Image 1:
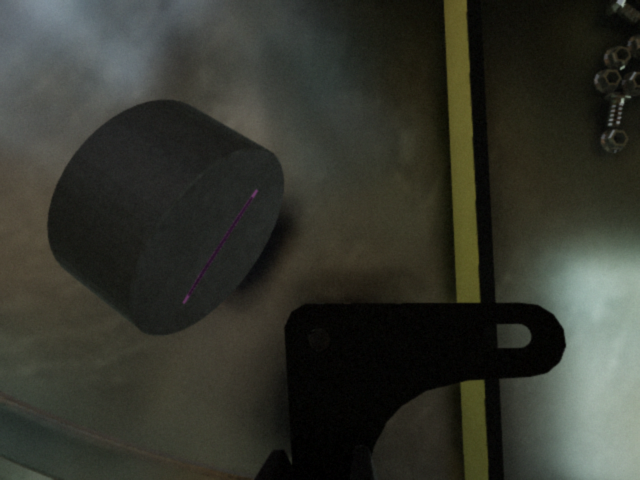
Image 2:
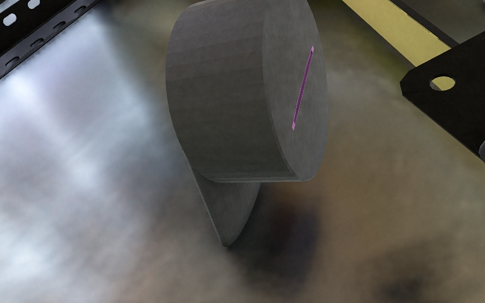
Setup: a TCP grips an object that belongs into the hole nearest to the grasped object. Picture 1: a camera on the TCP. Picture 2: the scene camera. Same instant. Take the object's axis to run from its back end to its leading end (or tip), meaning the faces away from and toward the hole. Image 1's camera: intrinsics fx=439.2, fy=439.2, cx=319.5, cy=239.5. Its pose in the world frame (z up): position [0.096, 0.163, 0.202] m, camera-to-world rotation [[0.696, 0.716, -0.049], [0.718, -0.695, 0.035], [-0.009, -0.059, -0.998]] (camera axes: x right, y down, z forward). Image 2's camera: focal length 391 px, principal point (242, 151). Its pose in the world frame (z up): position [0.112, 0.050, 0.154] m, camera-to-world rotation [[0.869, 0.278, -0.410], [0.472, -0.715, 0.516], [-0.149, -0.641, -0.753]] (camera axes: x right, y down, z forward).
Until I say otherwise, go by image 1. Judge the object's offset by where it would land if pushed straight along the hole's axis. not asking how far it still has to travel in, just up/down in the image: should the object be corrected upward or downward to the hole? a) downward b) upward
b
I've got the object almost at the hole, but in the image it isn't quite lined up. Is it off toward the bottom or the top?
bottom
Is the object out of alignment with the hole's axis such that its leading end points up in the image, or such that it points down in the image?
up
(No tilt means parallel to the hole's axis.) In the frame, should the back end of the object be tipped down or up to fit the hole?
up
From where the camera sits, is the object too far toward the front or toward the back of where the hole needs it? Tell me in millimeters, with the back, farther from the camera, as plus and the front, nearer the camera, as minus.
+2 mm
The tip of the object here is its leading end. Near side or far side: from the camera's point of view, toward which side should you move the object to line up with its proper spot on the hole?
Near side
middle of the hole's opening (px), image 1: (220, 246)
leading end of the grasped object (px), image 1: (291, 311)
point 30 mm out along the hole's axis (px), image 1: (297, 298)
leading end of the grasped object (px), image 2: (399, 82)
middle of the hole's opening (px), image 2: (303, 83)
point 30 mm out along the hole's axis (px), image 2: (398, 70)
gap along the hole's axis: 30 mm
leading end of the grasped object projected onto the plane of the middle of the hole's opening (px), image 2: (302, 94)
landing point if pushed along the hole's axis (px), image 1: (213, 258)
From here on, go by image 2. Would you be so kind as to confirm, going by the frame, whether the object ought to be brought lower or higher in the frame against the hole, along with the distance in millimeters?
Higher, 4 mm
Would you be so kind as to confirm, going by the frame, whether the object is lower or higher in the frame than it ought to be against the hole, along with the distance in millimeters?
Lower, 4 mm
